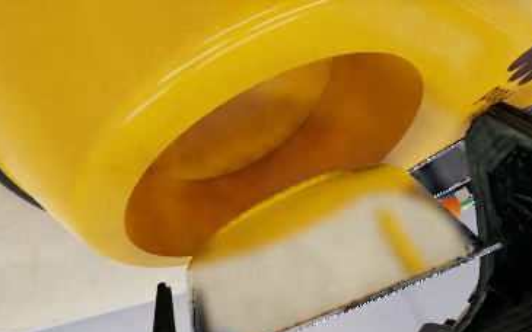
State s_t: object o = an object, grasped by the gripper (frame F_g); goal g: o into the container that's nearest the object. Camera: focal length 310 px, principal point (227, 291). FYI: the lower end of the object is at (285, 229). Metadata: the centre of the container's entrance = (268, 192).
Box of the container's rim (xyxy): [124, 52, 423, 256]

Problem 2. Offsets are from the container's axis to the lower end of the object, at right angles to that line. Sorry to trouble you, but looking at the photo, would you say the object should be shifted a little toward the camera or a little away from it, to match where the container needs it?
toward
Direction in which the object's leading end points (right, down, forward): [-0.37, -0.91, 0.16]
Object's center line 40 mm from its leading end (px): (321, 308)
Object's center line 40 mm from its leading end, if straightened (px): (320, 308)
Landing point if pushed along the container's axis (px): (272, 200)
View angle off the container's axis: 67 degrees

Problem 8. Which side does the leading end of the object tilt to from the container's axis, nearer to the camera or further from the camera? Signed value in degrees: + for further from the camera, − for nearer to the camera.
0

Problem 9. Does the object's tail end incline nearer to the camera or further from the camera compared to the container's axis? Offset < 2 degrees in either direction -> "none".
none
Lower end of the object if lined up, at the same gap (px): (282, 223)
